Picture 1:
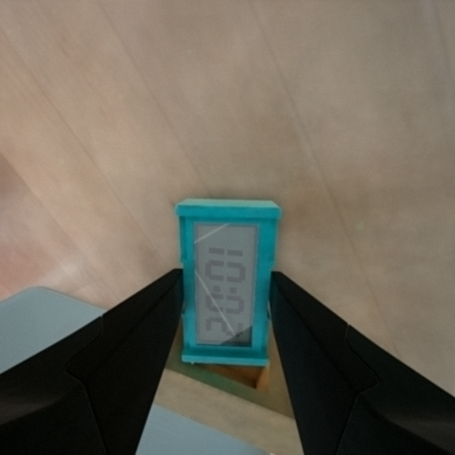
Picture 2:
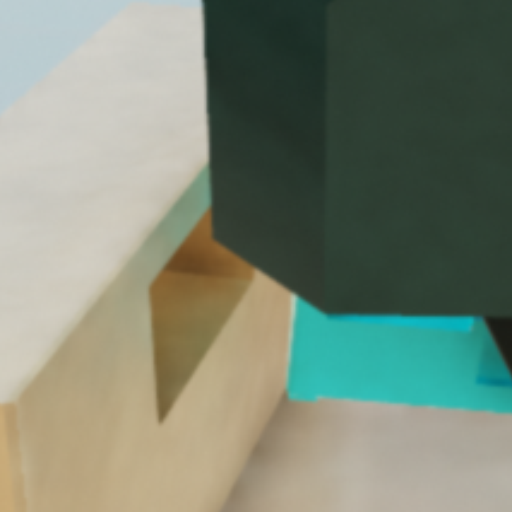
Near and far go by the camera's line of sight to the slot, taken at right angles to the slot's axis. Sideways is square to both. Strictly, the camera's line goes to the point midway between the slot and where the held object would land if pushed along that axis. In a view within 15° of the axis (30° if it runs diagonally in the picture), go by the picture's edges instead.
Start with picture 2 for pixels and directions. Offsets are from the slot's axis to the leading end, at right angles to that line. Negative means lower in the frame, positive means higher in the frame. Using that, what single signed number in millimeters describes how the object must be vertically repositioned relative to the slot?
-5 mm

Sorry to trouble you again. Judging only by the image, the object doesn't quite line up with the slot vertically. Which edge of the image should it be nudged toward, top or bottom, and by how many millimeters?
Bottom, 5 mm

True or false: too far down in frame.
False

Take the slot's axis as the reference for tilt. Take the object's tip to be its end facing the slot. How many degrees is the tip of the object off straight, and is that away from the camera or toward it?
16°, toward the camera

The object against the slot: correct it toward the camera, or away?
toward the camera
